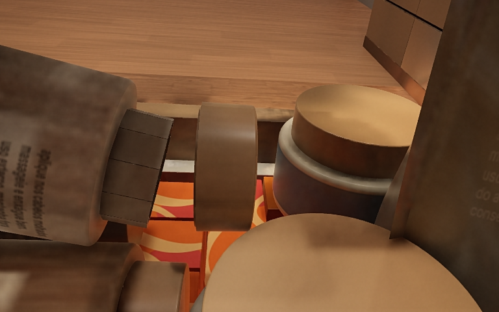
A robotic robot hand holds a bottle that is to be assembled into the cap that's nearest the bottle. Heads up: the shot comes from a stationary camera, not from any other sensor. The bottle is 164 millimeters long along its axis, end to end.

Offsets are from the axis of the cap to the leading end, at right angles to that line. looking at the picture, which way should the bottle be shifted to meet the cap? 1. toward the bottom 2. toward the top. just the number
2
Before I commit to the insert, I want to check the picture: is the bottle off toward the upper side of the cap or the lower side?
It's off toward the lower side in the picture.
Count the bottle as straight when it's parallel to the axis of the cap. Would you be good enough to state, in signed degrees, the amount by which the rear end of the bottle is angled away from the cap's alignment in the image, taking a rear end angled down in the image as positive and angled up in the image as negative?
-11°
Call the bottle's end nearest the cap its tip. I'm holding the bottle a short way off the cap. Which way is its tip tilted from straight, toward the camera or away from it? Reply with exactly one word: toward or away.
away
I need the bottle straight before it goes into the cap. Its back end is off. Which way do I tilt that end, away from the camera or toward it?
Away from the camera.
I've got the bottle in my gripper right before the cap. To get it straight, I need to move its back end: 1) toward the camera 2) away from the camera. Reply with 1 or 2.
2
